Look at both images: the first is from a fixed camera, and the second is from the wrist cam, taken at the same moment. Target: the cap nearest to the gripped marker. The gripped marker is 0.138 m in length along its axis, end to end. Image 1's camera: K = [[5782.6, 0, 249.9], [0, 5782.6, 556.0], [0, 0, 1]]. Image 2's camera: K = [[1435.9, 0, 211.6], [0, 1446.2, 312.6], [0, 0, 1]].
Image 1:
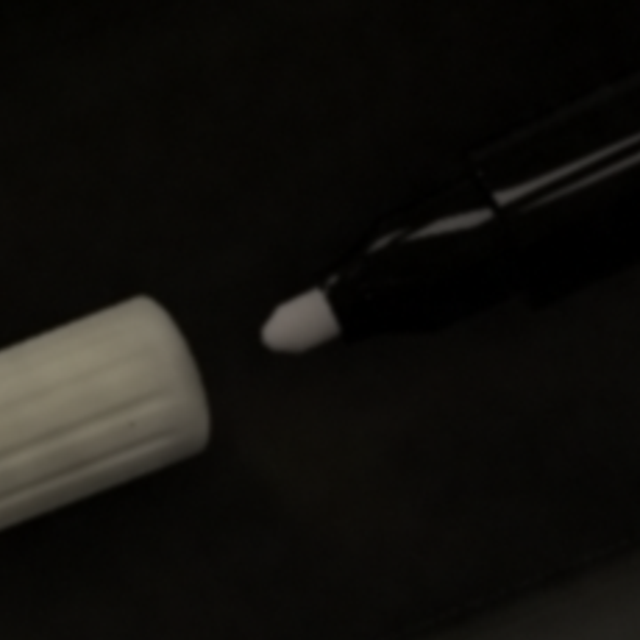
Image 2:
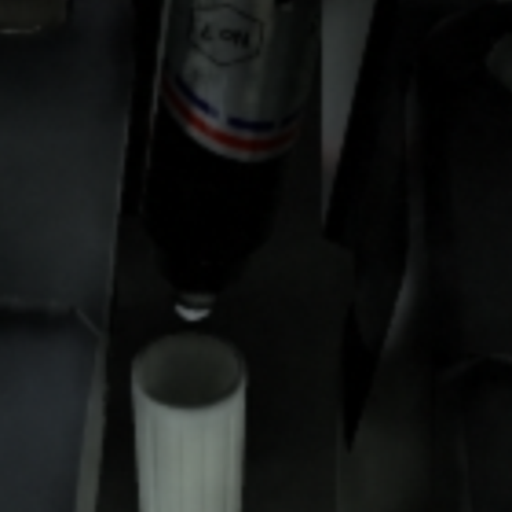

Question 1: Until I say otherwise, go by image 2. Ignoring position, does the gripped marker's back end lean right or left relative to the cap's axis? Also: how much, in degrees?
5° right
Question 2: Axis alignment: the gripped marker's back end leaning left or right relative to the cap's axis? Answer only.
Right
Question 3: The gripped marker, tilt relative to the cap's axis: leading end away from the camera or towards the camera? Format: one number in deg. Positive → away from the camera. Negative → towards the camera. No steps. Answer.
+15
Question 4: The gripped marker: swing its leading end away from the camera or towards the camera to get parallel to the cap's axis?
Towards
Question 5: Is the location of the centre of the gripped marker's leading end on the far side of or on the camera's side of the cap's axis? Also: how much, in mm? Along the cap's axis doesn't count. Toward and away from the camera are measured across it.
0.0 mm
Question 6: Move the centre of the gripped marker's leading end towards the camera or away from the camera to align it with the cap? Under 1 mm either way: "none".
none
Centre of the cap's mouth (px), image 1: (171, 373)
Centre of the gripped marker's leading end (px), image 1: (262, 342)
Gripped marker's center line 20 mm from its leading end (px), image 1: (481, 237)
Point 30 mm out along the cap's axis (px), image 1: (489, 249)
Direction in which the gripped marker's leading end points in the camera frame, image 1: [-0.90, 0.43, -0.06]
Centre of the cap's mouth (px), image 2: (188, 366)
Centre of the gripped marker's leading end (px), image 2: (191, 315)
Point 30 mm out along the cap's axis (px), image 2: (186, 161)
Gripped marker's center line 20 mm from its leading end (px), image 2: (206, 211)
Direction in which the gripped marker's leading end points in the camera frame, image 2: [-0.09, 0.54, 0.84]
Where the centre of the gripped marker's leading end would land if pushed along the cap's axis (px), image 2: (192, 366)
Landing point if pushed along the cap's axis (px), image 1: (174, 377)
